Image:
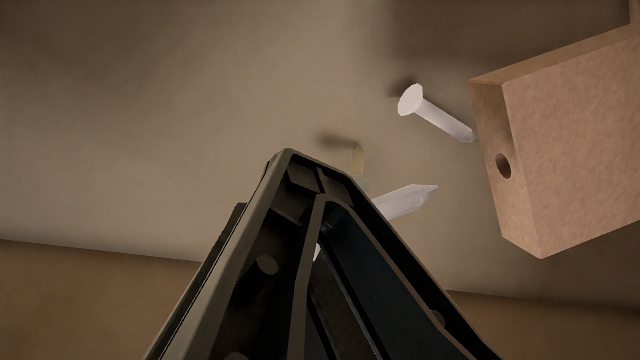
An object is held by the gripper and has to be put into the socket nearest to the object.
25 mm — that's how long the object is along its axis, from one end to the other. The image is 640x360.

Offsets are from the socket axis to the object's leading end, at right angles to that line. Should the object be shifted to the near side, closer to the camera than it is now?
No
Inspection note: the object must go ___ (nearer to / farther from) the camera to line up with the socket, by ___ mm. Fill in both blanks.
Farther from, 1.8 mm
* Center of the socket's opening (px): [503, 165]
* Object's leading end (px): [437, 187]
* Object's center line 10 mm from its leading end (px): [384, 208]
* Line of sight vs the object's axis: 72.4°
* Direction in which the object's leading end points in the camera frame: [0.93, -0.35, 0.11]
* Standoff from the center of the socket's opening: 13.3 mm
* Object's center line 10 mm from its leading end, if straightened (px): [384, 207]
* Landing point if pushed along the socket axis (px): [506, 161]
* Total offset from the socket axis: 1.8 mm
